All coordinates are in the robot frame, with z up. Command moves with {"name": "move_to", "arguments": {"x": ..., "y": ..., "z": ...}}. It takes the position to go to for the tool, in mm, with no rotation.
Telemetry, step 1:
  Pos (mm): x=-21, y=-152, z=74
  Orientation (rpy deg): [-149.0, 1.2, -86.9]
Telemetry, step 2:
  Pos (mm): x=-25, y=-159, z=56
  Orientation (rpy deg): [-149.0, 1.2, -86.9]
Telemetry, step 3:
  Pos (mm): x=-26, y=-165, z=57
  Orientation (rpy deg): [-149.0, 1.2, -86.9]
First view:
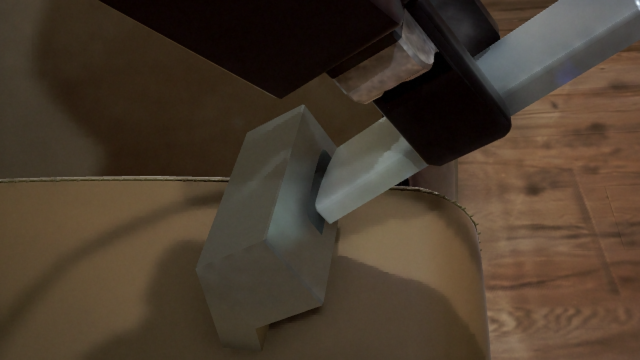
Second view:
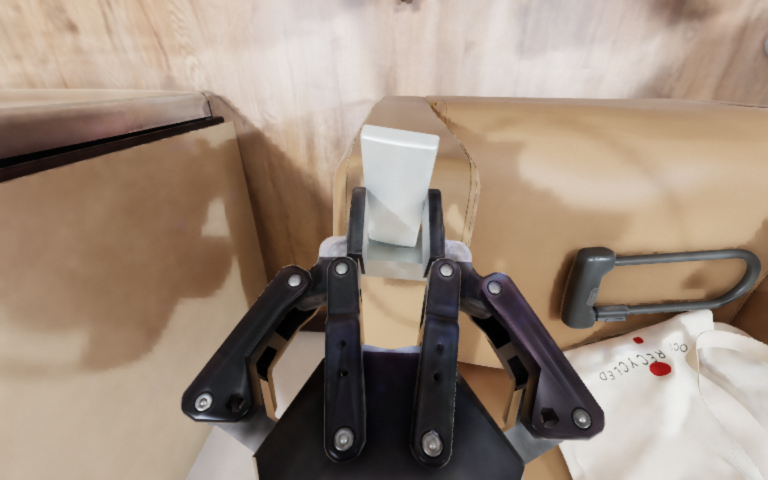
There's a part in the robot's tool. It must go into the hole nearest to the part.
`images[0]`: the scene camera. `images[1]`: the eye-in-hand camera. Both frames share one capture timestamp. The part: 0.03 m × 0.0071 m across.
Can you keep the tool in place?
{"name": "move_to", "arguments": {"x": -26, "y": -165, "z": 57}}
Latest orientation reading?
[-149.0, 1.2, -86.9]
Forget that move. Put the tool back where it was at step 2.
{"name": "move_to", "arguments": {"x": -25, "y": -159, "z": 56}}
